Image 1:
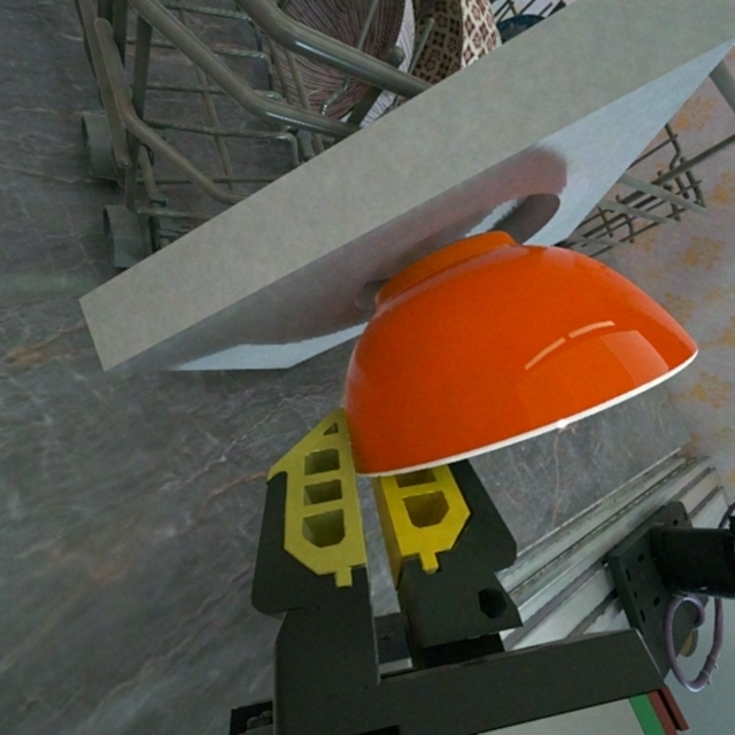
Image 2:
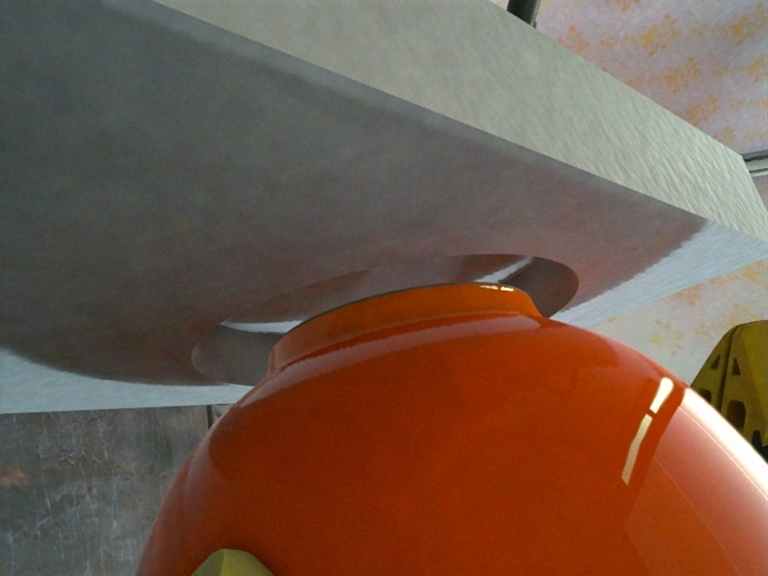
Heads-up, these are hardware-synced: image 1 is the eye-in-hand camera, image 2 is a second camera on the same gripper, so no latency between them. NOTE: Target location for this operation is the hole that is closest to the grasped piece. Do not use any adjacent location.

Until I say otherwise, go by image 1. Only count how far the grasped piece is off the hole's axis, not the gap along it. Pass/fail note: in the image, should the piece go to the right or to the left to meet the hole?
To the right

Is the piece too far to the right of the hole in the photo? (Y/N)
N

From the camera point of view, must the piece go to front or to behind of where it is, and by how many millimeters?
To behind, 10.5 mm

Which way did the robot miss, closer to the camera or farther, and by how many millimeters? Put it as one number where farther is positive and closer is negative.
-10.5 mm
